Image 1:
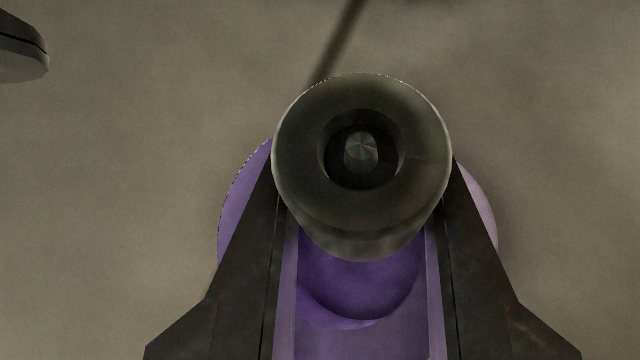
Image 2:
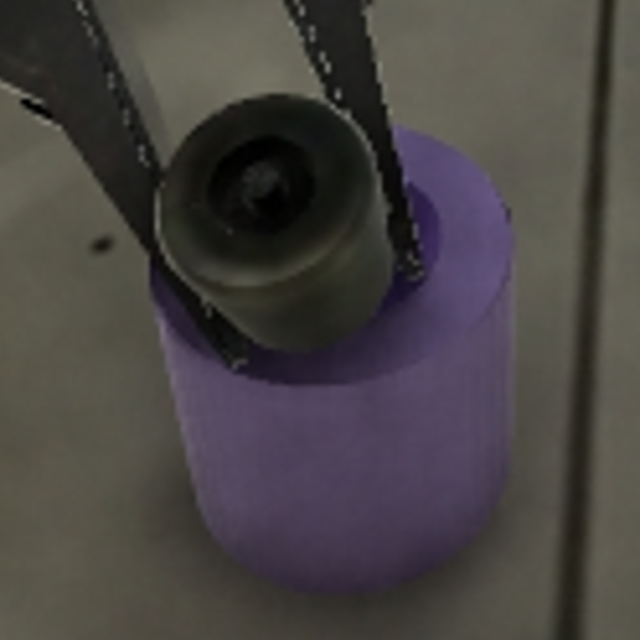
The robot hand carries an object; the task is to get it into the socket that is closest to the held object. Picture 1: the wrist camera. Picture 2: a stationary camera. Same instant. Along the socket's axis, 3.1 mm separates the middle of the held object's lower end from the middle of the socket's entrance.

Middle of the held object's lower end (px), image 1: [361, 200]
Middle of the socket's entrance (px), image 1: [340, 246]
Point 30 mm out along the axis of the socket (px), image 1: [259, 250]
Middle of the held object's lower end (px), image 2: [311, 270]
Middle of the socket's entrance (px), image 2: [333, 239]
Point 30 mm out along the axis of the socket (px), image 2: [310, 12]
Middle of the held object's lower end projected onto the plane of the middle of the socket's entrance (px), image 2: [313, 291]
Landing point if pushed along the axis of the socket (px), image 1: [366, 201]
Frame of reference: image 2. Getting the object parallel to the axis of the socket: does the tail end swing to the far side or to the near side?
Far side
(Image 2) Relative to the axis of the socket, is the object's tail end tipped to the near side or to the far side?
Near side
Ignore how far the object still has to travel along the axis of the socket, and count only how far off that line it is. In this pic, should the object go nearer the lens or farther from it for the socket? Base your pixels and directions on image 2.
Farther
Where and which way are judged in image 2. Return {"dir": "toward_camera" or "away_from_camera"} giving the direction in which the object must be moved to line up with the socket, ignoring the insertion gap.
{"dir": "away_from_camera"}
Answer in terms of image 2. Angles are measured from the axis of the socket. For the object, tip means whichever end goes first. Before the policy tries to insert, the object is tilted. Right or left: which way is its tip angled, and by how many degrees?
Right, 10 degrees
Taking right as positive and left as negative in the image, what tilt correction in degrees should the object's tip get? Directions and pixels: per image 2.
-10°
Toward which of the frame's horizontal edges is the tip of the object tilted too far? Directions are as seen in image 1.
Toward the bottom edge
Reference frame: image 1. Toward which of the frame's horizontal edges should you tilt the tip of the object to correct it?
Toward the top edge
